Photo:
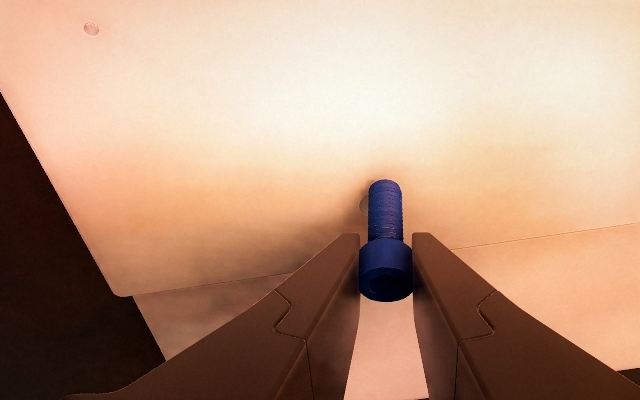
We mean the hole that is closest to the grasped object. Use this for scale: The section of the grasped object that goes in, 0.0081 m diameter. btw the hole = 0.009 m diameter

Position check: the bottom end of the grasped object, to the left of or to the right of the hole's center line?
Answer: right
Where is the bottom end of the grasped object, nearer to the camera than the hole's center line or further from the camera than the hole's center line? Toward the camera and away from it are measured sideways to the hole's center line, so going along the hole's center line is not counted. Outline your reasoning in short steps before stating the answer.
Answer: Leading end at (385, 191), hole at (377, 204)
Gap along the axis ≈ 2.7 mm
Pushed straight in, it lands at (383, 183)
Its miss has a component of 18.7 px nearer to the camera
Scale that way ≈ 2.8 px/mm
Offset = 18.7 / 2.8 = 6.7 mm
Answer: nearer
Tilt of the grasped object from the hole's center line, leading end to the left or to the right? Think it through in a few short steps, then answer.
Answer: Leading end at (385, 191)
20 mm back along its center line: (385, 254)
If it were straight, that would be at (400, 252)
The difference has a component of 15.0 px to the left
At about 4.52 px/mm, that's 15.0 / 4.52 = 3.3 mm
Its back end leans asin(3.3 / 20) = 9° that way, so its leading end points to the right
Answer: right
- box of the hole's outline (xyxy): [359, 191, 394, 217]
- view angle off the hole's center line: 46°
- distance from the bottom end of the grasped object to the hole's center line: 7.2 mm
